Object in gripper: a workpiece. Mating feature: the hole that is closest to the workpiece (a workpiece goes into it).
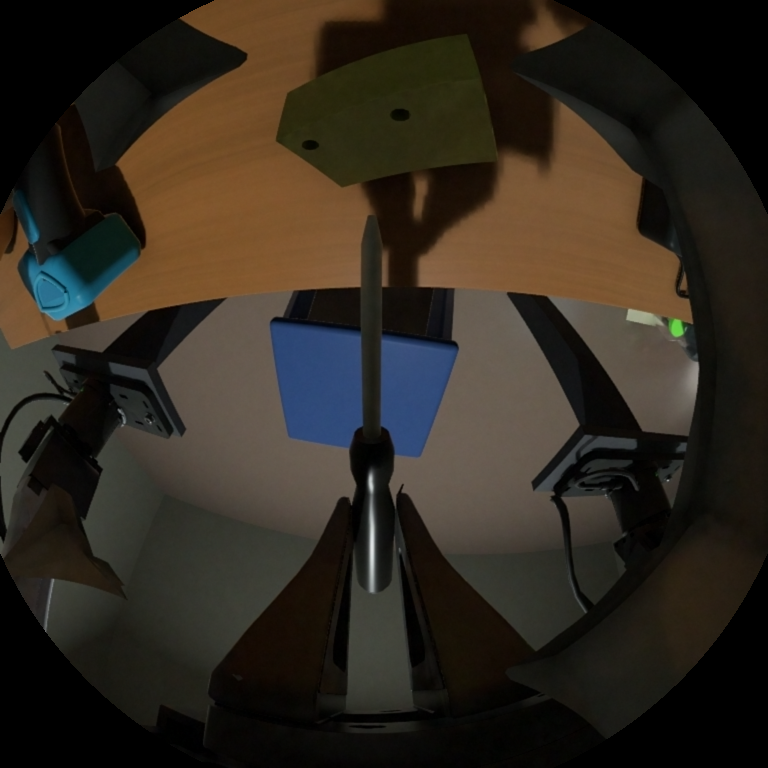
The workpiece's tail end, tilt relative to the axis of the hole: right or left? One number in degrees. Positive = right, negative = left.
0
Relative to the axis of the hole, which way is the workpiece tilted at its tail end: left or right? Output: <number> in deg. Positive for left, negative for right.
0
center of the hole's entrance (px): (400, 115)
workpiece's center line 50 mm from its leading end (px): (371, 414)
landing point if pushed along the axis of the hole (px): (374, 115)
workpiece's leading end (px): (371, 215)
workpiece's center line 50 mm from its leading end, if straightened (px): (369, 436)
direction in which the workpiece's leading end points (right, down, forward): [0.01, -0.92, -0.39]
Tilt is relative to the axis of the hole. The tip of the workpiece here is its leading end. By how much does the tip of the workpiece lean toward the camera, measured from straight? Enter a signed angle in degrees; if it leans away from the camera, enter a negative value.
15°
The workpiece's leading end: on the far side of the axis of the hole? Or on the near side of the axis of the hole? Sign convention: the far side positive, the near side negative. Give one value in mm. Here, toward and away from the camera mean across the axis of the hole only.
0.2
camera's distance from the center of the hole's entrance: 8.9 cm
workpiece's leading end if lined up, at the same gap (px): (401, 215)
